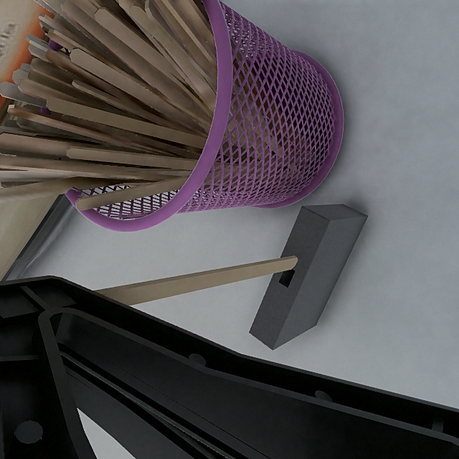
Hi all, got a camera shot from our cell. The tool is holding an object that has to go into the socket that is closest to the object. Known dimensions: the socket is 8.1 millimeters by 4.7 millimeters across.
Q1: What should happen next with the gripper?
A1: Roll the object 4 deg anticlockwise, as seen from its rear end. Shift the object 4.2 mm toward the bottom of the picture and 18.7 mm away from the viewer. Then push it straight in.
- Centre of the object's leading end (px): (294,262)
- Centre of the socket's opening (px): (286,276)
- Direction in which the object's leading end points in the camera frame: [0.60, -0.04, 0.80]
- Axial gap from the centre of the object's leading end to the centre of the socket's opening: 24.4 mm
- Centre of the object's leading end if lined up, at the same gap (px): (254,287)
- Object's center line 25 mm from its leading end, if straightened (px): (254,272)
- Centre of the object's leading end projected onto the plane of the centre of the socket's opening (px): (324,254)
